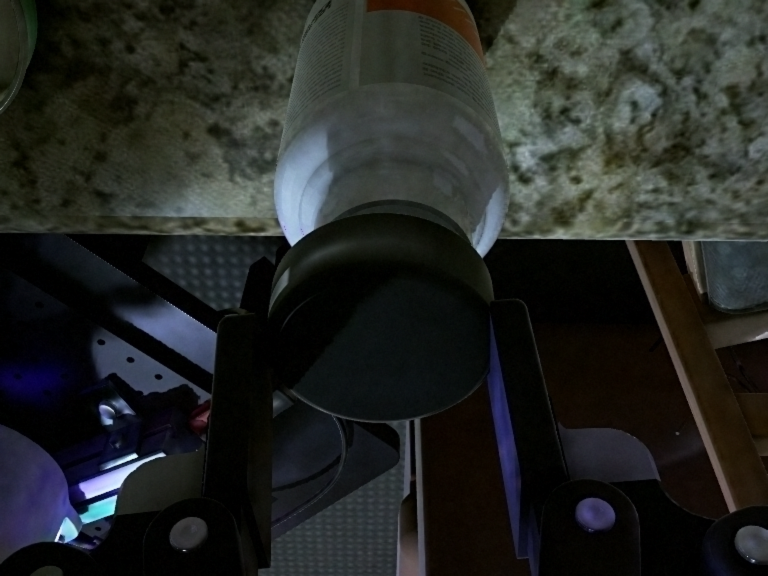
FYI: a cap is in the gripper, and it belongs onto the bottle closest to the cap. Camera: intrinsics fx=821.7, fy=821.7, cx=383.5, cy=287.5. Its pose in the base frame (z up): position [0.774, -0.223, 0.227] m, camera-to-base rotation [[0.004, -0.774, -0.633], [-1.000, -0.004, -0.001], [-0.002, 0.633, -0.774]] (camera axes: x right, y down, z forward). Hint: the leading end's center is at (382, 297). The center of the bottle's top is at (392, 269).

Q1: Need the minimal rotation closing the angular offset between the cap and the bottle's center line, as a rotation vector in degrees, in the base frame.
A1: [-1, 4, 0]

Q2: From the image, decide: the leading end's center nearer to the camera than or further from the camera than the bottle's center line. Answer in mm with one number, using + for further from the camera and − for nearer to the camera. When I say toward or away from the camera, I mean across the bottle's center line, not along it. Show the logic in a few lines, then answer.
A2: Leading end at (382, 297), bottle at (392, 269)
Gap along the axis ≈ 8.4 mm
Pushed straight on, it lands at (382, 269)
Its miss has a component of 0.3 px further from the camera
Scale that way ≈ 4.13 px/mm
Offset = 0.3 / 4.13 = 0.1 mm
=> 0.1

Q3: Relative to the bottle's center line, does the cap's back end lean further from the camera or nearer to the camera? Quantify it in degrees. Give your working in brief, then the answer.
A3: If it were straight, the cap would be seen about 40° from end-on
It's seen about 44° from end-on
Its back end leans 44 - 40 = 4° further from the camera, so its leading end points nearer to the camera
=> 4 degrees further

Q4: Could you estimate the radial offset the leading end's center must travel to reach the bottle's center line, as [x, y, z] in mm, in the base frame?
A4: [0.1, -1.9, 0.0]

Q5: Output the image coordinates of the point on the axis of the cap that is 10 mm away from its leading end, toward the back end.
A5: (382, 337)

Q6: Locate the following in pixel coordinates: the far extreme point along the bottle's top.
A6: (392, 330)

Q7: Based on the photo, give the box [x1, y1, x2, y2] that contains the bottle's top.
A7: [310, 199, 475, 330]

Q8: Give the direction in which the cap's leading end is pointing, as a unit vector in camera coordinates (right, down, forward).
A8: [-0.01, -0.69, 0.73]

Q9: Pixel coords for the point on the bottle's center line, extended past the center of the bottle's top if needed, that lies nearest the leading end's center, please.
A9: (392, 297)

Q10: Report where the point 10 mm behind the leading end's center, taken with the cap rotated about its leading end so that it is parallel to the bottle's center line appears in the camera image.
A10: (381, 334)
